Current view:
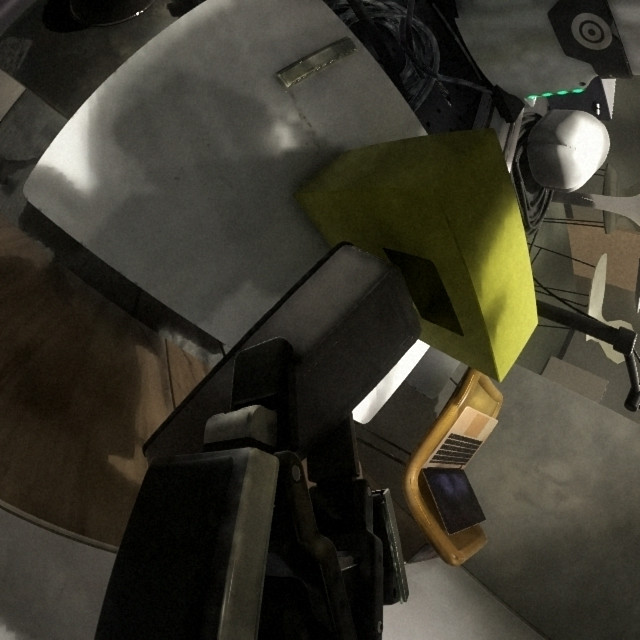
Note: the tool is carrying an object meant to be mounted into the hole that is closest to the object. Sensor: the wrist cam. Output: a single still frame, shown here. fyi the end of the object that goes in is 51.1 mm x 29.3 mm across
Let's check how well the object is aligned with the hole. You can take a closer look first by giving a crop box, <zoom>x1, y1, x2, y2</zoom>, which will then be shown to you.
<zoom>270, 150, 550, 430</zoom>
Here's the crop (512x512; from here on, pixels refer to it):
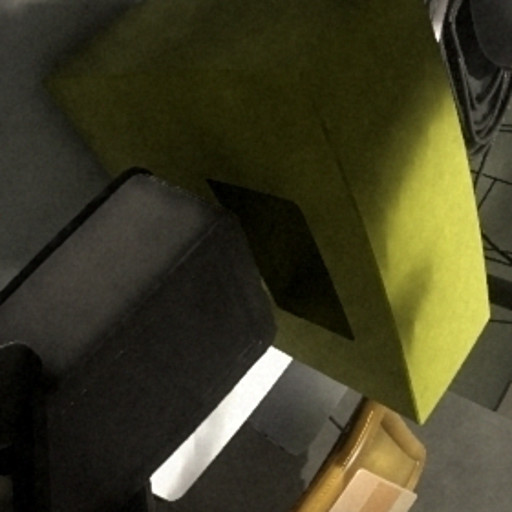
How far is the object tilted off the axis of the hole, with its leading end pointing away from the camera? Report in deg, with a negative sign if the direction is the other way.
-1
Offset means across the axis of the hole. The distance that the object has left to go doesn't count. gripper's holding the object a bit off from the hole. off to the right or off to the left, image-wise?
to the left
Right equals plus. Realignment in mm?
15 mm
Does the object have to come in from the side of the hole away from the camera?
No
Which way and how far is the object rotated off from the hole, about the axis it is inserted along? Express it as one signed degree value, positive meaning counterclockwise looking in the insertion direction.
-12°
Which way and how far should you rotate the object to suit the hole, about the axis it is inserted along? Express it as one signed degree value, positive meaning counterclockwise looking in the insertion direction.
+12°
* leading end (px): (218, 247)
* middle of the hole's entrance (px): (286, 263)
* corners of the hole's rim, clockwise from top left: (204, 177), (295, 198), (356, 343), (278, 308)
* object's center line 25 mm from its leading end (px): (147, 324)
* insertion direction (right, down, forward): [0.68, -0.72, 0.13]
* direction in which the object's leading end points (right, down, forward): [0.69, -0.71, 0.11]
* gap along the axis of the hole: 12 mm
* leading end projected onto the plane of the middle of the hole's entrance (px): (250, 212)
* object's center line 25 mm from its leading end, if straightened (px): (148, 325)
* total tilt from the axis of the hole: 1°
